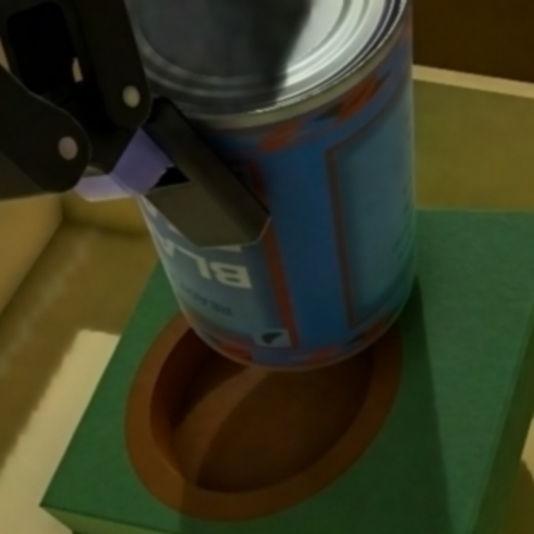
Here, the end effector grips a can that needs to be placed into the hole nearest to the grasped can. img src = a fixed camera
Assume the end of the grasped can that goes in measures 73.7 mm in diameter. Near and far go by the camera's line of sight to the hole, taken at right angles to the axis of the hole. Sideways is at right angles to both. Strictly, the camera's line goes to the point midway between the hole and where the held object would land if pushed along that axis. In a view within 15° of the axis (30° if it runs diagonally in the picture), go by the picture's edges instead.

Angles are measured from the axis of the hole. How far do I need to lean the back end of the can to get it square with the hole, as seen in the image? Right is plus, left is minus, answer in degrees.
-10.9°

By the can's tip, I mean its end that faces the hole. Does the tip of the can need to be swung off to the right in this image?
Yes.

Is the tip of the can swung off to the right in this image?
No.

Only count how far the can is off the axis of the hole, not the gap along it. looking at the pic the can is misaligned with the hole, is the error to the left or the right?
to the right

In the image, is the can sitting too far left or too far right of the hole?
Right

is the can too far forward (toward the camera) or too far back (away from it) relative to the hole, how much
too far back, 15.8 mm

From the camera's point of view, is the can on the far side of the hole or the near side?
The far side

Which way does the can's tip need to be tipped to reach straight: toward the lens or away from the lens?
Toward the lens, by 14.9°.

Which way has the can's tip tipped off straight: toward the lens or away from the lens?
Away from the lens, by 14.9°.
